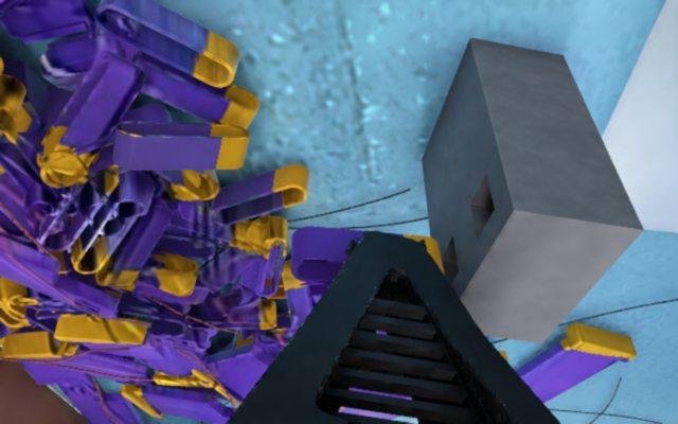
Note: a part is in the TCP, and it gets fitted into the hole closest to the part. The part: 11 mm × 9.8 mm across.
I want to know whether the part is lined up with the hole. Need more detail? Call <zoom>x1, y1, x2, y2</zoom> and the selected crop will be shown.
<zoom>300, 140, 530, 370</zoom>
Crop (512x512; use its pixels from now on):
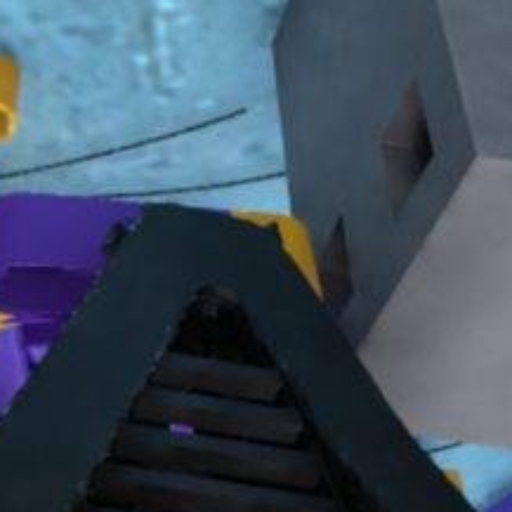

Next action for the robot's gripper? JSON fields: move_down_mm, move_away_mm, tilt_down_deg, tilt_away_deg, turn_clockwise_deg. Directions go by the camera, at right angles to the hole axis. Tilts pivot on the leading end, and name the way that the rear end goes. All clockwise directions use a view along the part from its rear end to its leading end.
{"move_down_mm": 0.0, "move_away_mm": 3.0, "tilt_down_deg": -3, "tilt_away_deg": 3, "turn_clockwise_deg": 1}

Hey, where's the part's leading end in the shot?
(313, 277)

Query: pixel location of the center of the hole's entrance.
(332, 280)

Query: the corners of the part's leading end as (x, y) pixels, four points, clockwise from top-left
(315, 224), (331, 297), (312, 332), (297, 259)

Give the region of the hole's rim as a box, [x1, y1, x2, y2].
[313, 213, 353, 346]

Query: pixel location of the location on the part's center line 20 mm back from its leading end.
(152, 264)

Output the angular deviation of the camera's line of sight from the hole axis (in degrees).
71

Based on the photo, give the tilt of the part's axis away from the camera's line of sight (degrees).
69

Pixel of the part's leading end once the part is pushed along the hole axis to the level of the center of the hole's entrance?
(340, 281)
